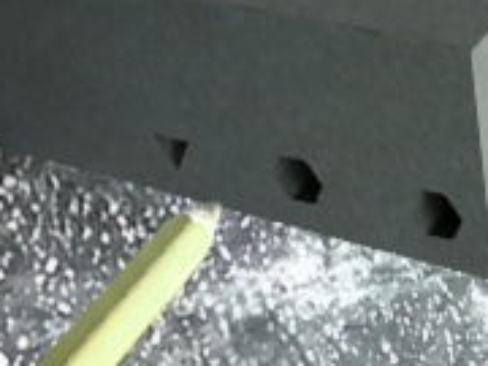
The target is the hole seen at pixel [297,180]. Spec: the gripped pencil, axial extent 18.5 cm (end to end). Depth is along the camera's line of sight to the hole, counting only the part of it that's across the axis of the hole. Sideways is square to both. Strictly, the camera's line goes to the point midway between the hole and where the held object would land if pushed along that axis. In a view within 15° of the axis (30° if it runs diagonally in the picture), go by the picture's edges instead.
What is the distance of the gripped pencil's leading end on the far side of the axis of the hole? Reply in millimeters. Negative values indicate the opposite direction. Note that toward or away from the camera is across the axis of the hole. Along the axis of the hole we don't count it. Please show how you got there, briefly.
Leading end at [215, 204], hole at [297, 180]
Gap along the axis ≈ 22.3 mm
Pushed straight in, it lands at [292, 130]
Its miss has a component of 30.7 px closer to the camera
Scale that way ≈ 3.77 px/mm
Offset = 30.7 / 3.77 = 8.1 mm
Final answer: -8.1

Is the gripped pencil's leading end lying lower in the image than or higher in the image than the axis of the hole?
higher

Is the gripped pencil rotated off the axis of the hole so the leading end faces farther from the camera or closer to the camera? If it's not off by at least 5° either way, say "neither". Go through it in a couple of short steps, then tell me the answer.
If it were straight, the gripped pencil would be seen about 53° from end-on
It's seen about 38° from end-on
Its back end leans 53 - 38 = 15° closer to the camera, so its leading end points farther from the camera
Final answer: farther
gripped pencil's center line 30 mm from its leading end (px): [130, 303]
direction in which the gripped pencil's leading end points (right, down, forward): [0.32, -0.46, 0.83]
